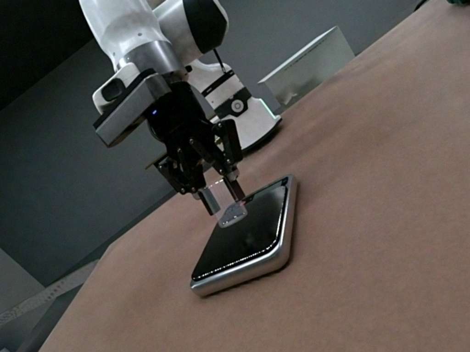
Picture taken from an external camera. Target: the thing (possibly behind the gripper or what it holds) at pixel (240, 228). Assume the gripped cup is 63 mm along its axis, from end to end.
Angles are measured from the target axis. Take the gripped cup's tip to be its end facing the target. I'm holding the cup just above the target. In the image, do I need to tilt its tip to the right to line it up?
Yes
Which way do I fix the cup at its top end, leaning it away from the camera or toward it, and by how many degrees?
Toward the camera, 14.3°
